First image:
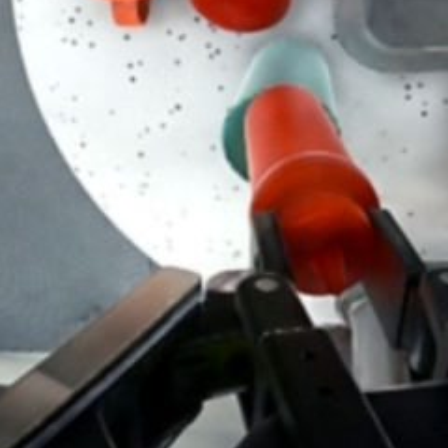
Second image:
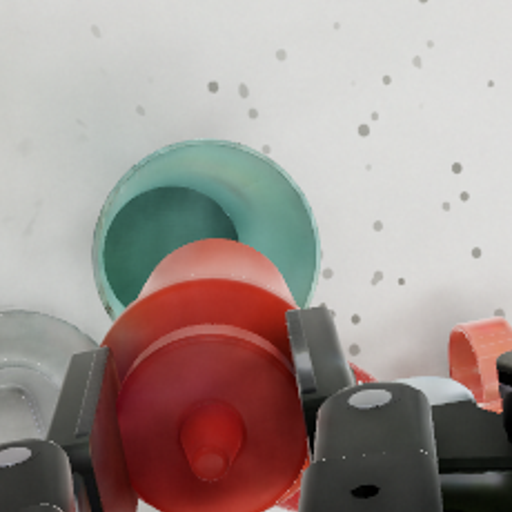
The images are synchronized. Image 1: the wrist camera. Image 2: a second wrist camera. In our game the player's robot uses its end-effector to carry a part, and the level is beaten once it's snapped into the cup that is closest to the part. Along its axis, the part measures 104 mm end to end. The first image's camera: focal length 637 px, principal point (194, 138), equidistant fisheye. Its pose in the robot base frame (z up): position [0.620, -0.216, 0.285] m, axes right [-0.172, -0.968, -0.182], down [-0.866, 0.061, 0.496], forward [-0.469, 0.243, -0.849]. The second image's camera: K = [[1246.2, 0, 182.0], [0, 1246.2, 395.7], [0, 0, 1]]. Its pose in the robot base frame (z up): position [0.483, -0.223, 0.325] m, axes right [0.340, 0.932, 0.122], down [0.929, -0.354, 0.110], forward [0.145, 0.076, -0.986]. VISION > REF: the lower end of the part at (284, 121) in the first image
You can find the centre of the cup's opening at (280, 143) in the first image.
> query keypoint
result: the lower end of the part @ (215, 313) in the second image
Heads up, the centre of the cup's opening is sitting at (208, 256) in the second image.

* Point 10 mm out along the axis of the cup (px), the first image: (278, 156)
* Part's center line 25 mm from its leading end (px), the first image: (293, 149)
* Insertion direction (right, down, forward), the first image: [0.18, -0.50, 0.85]
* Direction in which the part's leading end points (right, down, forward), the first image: [0.01, -0.41, 0.91]
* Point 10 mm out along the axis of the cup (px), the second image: (215, 256)
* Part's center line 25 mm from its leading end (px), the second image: (214, 337)
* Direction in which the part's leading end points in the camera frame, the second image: [0.03, -0.25, 0.97]
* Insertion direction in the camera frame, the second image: [-0.12, -0.11, 0.99]
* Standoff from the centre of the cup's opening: 3.8 mm
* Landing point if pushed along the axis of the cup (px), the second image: (213, 312)
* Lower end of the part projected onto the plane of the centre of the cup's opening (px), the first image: (285, 117)

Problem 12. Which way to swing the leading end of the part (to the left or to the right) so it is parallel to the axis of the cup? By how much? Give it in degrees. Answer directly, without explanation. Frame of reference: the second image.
Left, 9°

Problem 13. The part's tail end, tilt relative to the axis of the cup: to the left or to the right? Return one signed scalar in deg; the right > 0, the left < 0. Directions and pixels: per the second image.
-9

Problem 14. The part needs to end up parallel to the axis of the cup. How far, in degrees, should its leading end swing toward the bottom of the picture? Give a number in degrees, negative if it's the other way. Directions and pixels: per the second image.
8

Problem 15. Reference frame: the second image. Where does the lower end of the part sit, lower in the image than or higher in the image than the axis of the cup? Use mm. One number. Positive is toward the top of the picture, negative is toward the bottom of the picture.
-11.7

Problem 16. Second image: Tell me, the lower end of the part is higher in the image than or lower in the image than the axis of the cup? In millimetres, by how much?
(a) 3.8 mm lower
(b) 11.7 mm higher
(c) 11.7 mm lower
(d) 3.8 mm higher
c

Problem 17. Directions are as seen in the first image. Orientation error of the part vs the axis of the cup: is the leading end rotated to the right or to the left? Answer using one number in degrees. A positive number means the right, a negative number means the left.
-10

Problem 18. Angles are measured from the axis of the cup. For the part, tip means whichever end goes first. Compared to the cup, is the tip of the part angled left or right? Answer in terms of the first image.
Left.

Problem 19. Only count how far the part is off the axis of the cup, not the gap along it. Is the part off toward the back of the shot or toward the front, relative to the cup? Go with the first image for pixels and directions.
Toward the front

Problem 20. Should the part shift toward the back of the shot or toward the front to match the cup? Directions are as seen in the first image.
Toward the back
